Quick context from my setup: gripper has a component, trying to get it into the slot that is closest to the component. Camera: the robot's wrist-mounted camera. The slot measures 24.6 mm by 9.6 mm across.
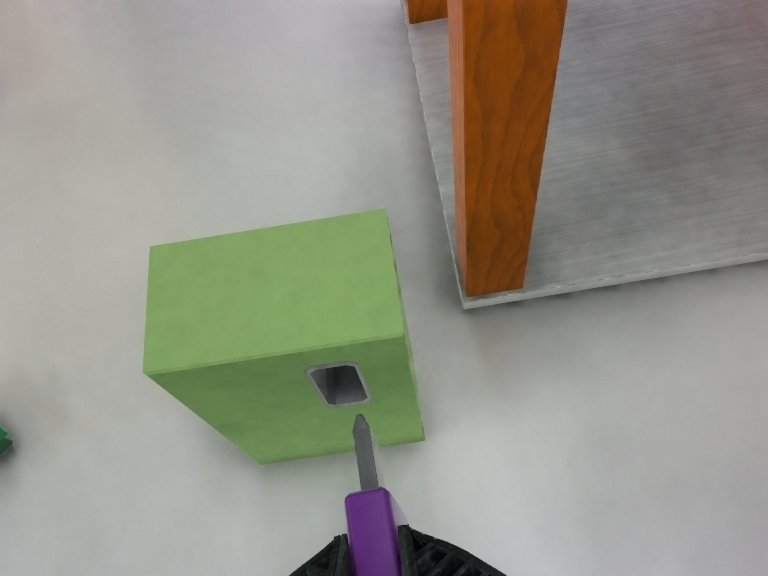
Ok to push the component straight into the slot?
Not yet. Swing the component's rear end 3° to the left and 5° away from the viewer, pivoting on its leading end. Turn it 3° clockwise, as seen from its rear end. Shift the component 4.1 mm to the left and 2.6 mm away from the viewer. Then guide it straight in.
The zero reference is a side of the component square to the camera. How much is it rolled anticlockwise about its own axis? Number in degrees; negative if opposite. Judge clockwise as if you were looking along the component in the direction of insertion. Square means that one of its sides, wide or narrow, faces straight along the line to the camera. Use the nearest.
8
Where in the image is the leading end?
[362, 419]
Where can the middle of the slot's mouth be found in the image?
[340, 386]
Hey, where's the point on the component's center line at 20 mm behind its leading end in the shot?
[377, 513]
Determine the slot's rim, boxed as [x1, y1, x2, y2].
[308, 364, 368, 405]
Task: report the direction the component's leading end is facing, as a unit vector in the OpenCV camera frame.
[-0.17, -0.82, 0.54]
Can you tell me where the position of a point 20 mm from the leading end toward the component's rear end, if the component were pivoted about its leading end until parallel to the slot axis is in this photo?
[372, 516]
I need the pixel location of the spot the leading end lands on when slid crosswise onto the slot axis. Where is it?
[344, 425]
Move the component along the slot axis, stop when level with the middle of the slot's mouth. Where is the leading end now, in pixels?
[358, 380]
